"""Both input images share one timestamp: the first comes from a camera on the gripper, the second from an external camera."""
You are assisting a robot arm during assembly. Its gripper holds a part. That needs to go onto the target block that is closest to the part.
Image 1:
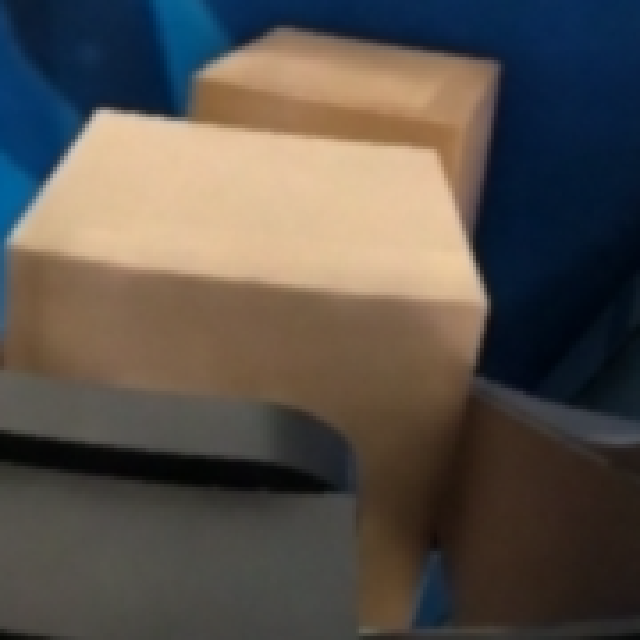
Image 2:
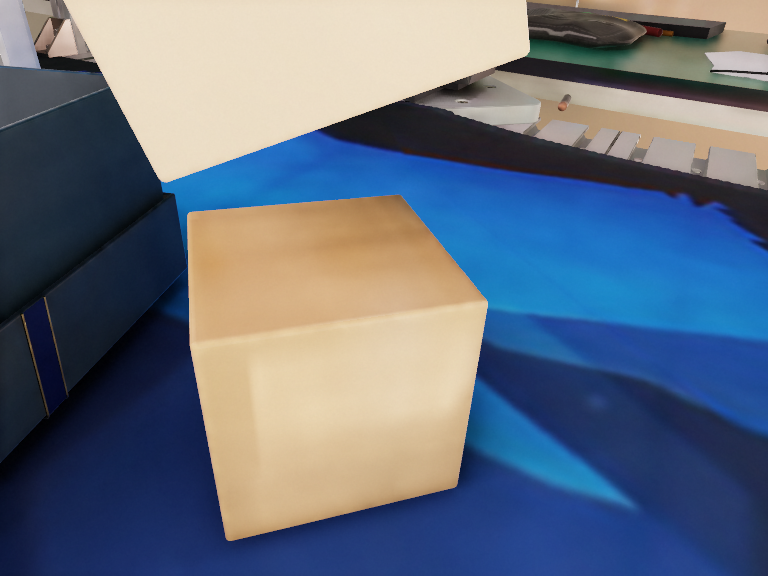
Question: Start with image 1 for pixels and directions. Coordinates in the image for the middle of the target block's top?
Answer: [307, 226]
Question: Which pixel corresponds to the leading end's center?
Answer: [248, 284]
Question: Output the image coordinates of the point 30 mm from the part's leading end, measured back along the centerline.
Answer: [236, 366]
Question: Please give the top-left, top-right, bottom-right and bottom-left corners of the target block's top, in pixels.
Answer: [190, 71], [466, 122], [423, 373], [167, 310]
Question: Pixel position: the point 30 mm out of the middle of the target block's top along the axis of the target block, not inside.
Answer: [260, 279]
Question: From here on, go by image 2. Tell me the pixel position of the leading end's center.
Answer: [315, 75]
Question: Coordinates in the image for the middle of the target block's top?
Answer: [320, 250]
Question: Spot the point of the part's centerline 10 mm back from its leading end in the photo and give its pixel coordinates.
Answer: [298, 20]
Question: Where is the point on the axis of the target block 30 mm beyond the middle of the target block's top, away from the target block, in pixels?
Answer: [317, 123]
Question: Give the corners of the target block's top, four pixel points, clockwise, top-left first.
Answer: [185, 210], [401, 192], [492, 301], [188, 345]
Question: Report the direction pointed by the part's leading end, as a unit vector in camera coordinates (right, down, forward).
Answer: [0.24, 0.77, 0.59]
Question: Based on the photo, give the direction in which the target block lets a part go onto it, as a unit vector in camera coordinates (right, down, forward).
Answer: [-0.04, 0.84, 0.54]
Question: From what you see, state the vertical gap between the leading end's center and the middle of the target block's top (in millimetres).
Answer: 40.2 mm
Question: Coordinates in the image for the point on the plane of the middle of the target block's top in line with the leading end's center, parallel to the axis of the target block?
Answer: [320, 258]
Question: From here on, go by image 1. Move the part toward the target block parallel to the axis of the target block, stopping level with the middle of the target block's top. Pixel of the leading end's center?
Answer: [313, 213]
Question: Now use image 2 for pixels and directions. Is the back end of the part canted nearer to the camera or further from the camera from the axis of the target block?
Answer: nearer
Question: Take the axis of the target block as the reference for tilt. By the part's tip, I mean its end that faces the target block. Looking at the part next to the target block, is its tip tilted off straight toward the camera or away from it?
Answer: Its tip is tilted off away from the camera.
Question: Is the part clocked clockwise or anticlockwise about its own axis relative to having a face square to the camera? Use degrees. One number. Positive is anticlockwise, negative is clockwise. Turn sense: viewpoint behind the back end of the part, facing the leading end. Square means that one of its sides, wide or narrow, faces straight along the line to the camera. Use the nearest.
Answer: 7
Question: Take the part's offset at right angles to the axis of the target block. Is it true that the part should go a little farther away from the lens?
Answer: Yes
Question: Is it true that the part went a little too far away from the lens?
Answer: No
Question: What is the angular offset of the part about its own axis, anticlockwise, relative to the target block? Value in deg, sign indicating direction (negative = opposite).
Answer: 0
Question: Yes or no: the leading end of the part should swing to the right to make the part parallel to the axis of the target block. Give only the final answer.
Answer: no
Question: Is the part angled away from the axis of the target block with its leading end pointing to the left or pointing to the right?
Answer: right
